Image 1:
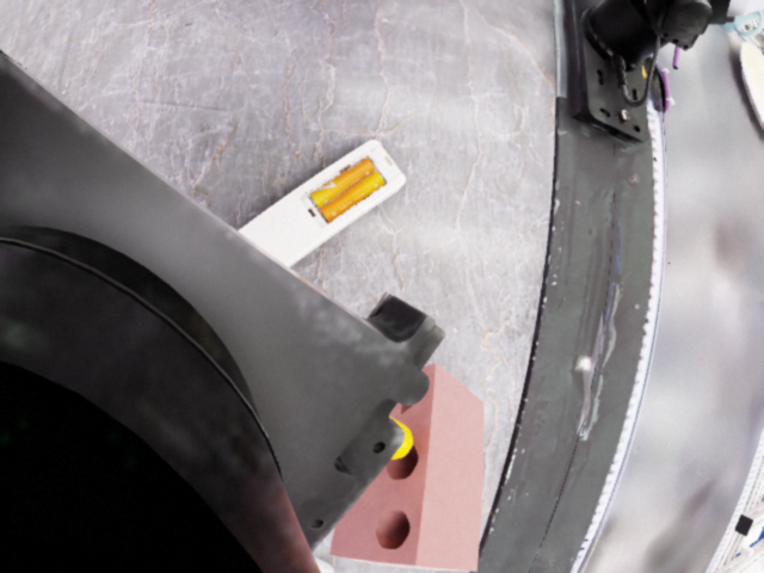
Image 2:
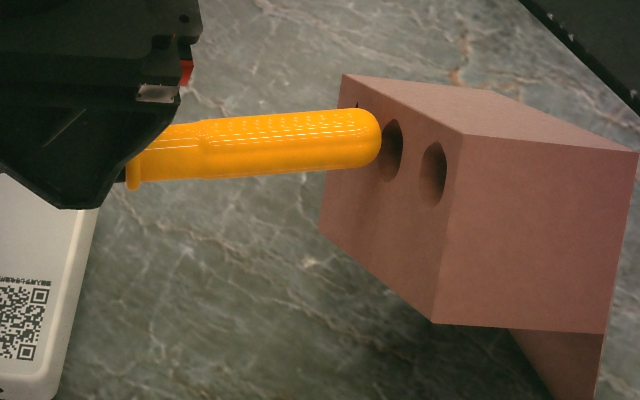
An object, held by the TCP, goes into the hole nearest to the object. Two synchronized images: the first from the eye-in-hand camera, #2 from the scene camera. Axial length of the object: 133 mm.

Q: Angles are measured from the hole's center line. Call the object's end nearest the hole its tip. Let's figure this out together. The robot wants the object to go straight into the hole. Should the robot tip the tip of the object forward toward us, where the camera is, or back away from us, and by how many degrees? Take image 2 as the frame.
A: Back away from us, 8.9 degrees.

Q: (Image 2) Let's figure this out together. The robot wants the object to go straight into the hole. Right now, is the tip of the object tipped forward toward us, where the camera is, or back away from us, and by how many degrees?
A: Forward toward us, 8.9 degrees.

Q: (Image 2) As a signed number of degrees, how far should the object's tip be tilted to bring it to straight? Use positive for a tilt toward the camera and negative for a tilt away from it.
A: -8.9°

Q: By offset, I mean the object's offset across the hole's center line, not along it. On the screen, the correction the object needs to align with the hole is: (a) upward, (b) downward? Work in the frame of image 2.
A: (b) downward

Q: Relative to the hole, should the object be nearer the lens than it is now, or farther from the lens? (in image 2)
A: Nearer

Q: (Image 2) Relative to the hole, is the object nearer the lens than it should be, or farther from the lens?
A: Farther

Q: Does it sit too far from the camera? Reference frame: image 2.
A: Yes.

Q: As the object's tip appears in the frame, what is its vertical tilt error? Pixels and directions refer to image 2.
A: Tip tilted up

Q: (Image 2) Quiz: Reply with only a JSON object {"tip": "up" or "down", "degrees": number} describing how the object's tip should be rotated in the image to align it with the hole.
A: {"tip": "down", "degrees": 10.3}
